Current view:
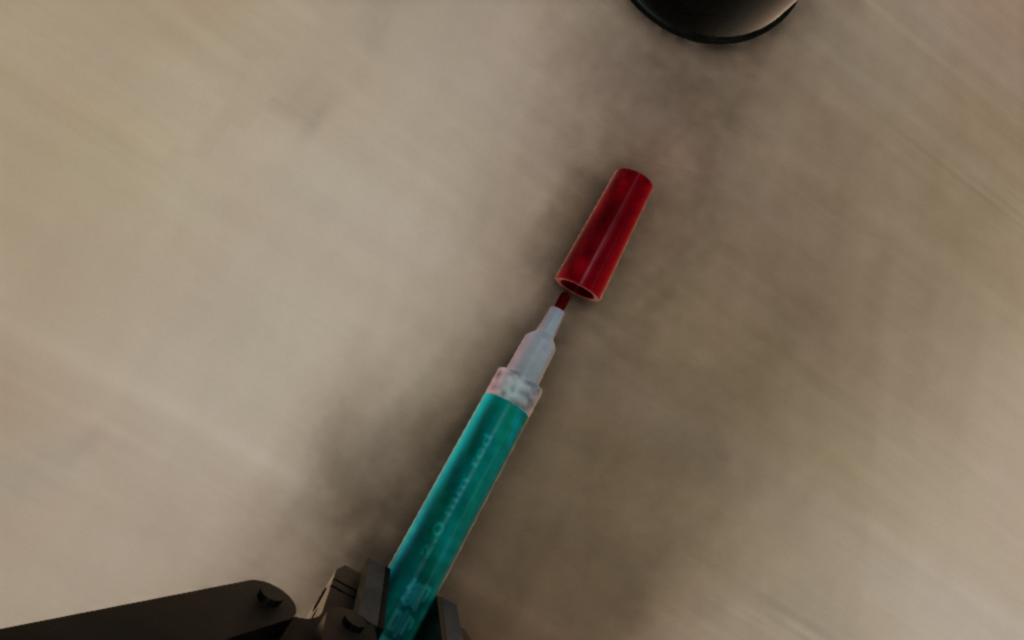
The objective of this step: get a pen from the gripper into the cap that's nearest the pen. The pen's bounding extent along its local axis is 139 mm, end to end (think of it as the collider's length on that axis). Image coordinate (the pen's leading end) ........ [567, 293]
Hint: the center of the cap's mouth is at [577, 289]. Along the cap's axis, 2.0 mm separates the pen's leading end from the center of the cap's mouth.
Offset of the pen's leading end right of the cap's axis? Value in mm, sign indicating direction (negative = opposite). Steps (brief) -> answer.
Leading end at [567, 293], cap at [577, 289]
Gap along the axis ≈ 2.0 mm
Pushed straight in, it lands at [569, 288]
Its miss has a component of 7.2 px left
Scale that way ≈ 2.99 px/mm
Offset = 7.2 / 2.99 = 2.4 mm
Answer: -2.4

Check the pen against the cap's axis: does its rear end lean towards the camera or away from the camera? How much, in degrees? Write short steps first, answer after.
If it were straight, the pen would be seen about 78° from end-on
It's seen about 66° from end-on
Its rear end leans 78 - 66 = 12° towards the camera, so its leading end points away from the camera
Answer: 12° towards

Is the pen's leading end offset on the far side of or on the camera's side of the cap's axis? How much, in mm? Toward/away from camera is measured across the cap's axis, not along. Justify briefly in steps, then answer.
Leading end at [567, 293], cap at [577, 289]
Gap along the axis ≈ 2.0 mm
Pushed straight in, it lands at [569, 288]
Its miss has a component of 2.3 px away from the camera
Scale that way ≈ 0.65 px/mm
Offset = 2.3 / 0.65 = 3.5 mm
Answer: 3.5 mm to the far side
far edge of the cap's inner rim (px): [575, 292]
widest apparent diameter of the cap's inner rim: 37 px
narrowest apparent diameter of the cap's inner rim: 8 px
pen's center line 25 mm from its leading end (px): [533, 355]
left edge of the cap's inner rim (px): [560, 280]
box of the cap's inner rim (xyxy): [560, 280, 593, 298]
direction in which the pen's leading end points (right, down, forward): [0.46, -0.82, 0.33]
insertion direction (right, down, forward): [0.47, -0.88, 0.12]
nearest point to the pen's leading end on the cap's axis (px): [574, 294]
